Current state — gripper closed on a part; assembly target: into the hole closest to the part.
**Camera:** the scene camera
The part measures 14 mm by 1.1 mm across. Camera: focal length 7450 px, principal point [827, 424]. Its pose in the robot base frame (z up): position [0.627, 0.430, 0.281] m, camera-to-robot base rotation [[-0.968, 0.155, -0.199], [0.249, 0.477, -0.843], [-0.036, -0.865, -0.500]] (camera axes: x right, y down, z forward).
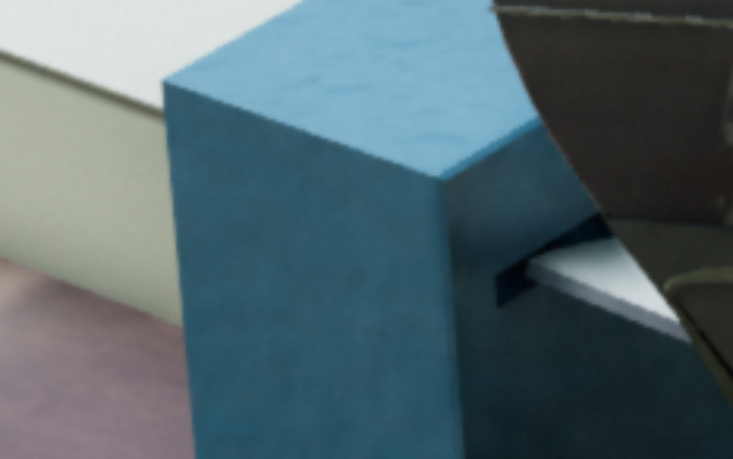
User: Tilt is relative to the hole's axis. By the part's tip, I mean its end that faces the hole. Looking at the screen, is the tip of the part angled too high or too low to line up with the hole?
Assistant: Too high
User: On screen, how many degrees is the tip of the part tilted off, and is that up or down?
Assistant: 2°, up
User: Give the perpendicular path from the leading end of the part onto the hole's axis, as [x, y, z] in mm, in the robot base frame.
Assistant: [0.0, 0.0, -0.4]
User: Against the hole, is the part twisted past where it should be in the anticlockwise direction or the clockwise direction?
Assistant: clockwise
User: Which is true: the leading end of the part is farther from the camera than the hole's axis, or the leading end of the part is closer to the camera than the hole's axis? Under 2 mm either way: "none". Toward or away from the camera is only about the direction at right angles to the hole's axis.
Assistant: none
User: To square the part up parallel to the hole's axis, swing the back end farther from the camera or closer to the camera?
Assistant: Farther
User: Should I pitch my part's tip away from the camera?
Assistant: No.
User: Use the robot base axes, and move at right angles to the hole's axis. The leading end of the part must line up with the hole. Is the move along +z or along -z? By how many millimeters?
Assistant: 0.4 mm -z
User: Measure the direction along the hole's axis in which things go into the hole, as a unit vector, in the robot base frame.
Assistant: [0.61, -0.80, 0.00]
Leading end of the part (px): [595, 247]
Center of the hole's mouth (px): [572, 245]
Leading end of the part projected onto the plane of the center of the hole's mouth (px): [572, 239]
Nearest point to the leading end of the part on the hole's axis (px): [595, 253]
